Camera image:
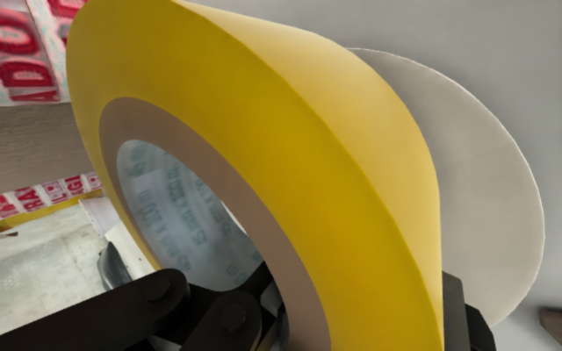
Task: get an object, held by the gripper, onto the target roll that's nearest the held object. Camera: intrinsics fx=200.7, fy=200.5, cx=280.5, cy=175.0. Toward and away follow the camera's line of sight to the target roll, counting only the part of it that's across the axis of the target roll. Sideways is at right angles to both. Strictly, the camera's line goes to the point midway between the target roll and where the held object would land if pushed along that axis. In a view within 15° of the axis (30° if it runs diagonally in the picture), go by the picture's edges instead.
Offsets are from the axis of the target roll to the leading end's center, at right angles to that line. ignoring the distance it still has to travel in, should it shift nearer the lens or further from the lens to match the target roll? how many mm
nearer the lens, 4.5 mm

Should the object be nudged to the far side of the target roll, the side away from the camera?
No

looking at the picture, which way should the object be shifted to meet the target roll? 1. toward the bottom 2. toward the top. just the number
1

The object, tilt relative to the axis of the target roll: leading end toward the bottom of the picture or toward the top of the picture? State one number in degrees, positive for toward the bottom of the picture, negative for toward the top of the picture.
-6

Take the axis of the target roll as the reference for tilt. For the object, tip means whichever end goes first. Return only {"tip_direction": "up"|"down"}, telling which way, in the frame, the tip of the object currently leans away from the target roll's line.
{"tip_direction": "up"}
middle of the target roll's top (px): [316, 214]
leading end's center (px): [265, 194]
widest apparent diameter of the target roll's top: 343 px
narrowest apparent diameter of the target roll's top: 265 px
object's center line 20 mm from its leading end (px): [234, 218]
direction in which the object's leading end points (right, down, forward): [0.55, -0.41, 0.72]
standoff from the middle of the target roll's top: 15.6 mm
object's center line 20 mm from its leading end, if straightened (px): [231, 214]
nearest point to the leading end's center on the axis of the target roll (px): [298, 230]
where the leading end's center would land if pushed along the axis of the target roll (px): [285, 182]
